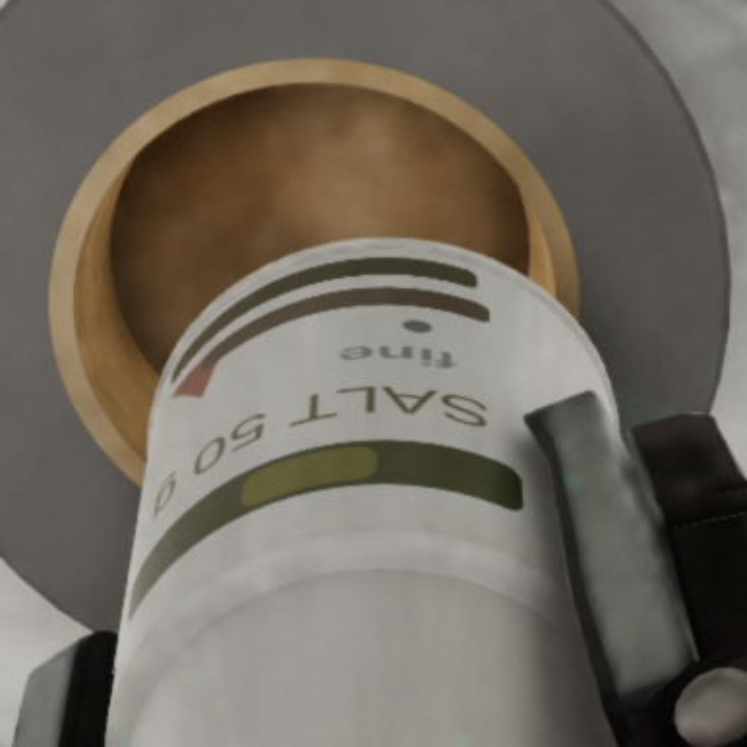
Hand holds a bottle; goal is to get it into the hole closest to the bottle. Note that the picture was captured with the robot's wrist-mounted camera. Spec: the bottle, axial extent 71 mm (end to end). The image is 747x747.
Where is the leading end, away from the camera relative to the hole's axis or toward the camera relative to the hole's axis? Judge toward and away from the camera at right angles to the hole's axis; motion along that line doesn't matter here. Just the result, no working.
away

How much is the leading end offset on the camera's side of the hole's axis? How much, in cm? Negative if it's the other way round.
-0.94

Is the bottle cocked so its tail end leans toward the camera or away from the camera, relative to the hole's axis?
away

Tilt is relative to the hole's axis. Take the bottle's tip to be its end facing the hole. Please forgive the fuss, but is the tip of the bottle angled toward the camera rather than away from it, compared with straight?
Yes
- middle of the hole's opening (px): (316, 311)
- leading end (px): (385, 442)
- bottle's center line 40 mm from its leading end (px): (389, 680)
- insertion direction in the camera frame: [-0.05, -0.25, 0.97]
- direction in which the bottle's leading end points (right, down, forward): [-0.04, -0.40, 0.92]
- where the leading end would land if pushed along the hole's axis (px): (382, 397)
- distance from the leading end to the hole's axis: 1.18 cm
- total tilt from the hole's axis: 9°
